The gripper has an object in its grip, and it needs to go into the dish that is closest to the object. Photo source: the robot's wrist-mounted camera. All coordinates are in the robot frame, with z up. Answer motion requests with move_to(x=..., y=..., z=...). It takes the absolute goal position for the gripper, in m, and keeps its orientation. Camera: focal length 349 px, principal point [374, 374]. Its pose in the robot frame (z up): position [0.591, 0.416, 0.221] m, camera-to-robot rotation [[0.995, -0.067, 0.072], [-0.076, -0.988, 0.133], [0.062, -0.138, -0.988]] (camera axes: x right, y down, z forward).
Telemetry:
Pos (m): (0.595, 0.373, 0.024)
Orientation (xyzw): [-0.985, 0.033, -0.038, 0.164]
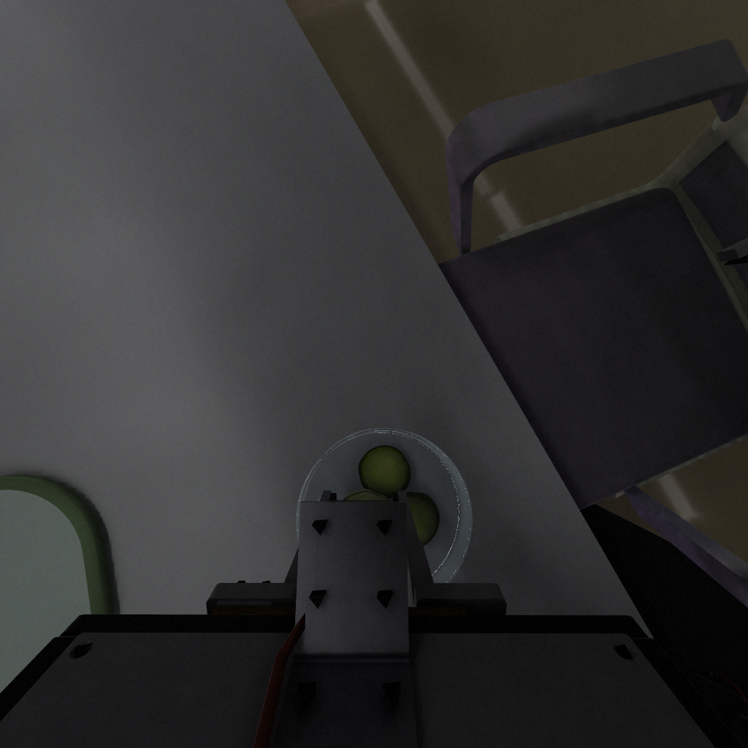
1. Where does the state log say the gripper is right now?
(0.595, 0.373, 0.024)
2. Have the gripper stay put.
move_to(x=0.595, y=0.373, z=0.024)
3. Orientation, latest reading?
[-0.985, 0.033, -0.038, 0.164]
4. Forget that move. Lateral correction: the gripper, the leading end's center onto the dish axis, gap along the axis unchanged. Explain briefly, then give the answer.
Now at (0.595, 0.373, 0.024)
Move by (0.012, -0.002, 0.000)
x: 0.595 + 0.012 = 0.607
y: 0.373 - 0.002 = 0.371
z: 0.024 + 0.000 = 0.024
Answer: move_to(x=0.607, y=0.371, z=0.024)
